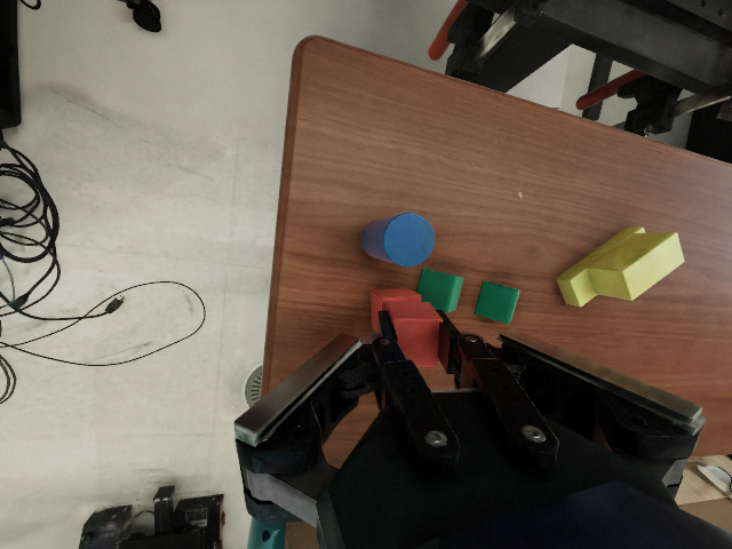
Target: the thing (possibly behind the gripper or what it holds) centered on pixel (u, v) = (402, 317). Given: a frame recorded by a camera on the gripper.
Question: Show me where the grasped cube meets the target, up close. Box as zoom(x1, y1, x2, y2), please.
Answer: zoom(350, 260, 470, 380)
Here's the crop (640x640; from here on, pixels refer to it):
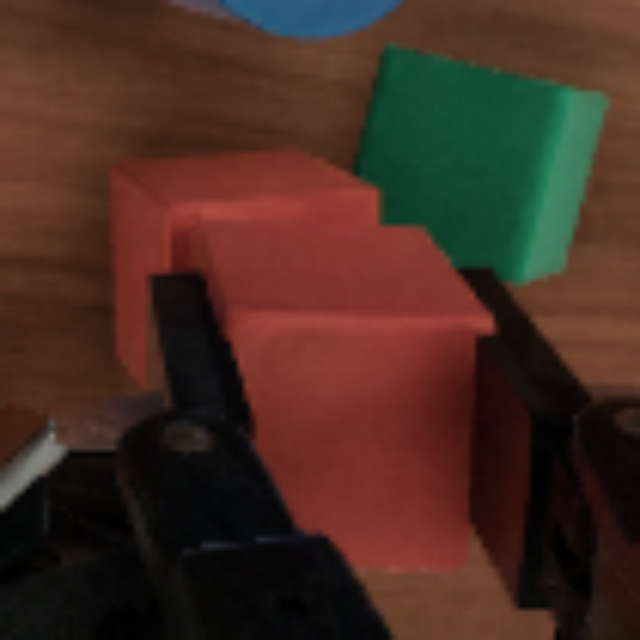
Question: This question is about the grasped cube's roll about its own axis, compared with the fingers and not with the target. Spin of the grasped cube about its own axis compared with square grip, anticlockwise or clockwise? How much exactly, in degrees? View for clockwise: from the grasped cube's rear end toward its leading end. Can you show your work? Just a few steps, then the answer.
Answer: Across its leading end, its midline runs from (185, 329) to (412, 336)
Square in the fingers, that would run from (185, 335) to (412, 330)
So it's rolled about 4° clockwise
=> 4° clockwise
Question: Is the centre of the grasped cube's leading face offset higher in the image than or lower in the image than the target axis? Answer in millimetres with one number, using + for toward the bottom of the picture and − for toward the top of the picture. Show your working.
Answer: Leading end at (299, 332), target at (277, 309)
Gap along the axis ≈ 5.9 mm
Pushed straight on, it lands at (282, 318)
Its miss has a component of 10.4 px toward the bottom of the picture
Scale that way ≈ 7.47 px/mm
Offset = 10.4 / 7.47 = 1.4 mm
=> 1.4
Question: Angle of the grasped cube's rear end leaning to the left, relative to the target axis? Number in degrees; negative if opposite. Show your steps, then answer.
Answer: Leading end at (299, 332)
20 mm back along its center line: (330, 404)
If it were straight, that would be at (364, 387)
The difference has a component of 32.4 px to the left
At about 8.37 px/mm, that's 32.4 / 8.37 = 3.9 mm
Its rear end leans asin(3.9 / 20) = 11° that way, so its leading end points to the right
=> 11
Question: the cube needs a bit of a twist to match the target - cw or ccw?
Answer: ccw
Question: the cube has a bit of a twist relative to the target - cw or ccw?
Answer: cw
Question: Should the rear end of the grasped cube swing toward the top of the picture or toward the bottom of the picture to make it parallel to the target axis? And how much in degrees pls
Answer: 5° up
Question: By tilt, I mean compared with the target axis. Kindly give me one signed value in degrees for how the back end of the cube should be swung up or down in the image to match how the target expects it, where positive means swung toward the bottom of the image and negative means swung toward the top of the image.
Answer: -5°
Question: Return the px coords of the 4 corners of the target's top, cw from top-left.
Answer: (166, 205), (383, 188), (382, 406), (170, 431)
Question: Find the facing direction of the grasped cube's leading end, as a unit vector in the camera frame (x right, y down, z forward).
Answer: [-0.03, -0.23, 0.97]
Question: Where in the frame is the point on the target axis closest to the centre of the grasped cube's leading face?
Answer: (294, 322)
